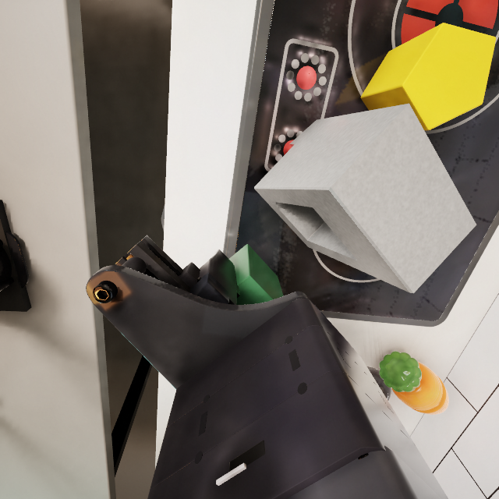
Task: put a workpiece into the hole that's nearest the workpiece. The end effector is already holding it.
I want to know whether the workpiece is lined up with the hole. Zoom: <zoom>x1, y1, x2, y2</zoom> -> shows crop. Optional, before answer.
<zoom>190, 140, 390, 340</zoom>
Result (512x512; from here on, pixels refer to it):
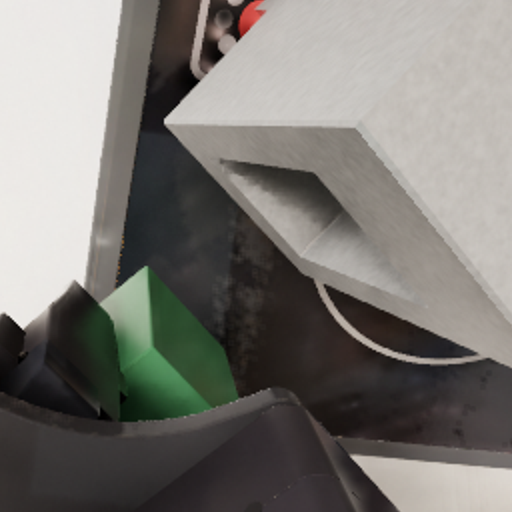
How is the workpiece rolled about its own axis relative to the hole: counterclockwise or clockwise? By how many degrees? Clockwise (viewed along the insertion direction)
4.3° counterclockwise
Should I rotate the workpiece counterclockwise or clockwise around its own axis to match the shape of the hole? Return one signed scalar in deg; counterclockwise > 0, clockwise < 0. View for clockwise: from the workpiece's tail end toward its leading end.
-4.3
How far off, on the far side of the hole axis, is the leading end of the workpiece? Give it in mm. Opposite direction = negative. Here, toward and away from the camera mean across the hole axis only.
3.4
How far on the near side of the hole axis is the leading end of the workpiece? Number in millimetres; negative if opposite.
-3.4
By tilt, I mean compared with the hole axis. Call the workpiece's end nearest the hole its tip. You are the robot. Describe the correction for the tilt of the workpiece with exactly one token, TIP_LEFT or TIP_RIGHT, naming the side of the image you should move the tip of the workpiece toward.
TIP_LEFT
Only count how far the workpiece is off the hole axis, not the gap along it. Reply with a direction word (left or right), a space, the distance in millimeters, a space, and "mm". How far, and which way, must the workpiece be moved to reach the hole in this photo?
left 0.8 mm
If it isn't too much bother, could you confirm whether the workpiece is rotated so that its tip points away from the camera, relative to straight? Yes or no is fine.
No
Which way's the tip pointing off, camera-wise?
Toward the camera.
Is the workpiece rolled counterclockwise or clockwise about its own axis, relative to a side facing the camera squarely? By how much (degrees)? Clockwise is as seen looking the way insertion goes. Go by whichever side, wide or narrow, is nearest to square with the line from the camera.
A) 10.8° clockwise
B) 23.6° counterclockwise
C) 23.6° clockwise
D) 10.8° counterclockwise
C
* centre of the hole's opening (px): (305, 223)
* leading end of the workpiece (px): (195, 348)
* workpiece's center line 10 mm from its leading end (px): (153, 380)
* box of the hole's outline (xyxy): [209, 156, 429, 308]
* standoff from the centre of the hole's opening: 29.9 mm
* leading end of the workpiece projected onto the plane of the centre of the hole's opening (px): (306, 229)
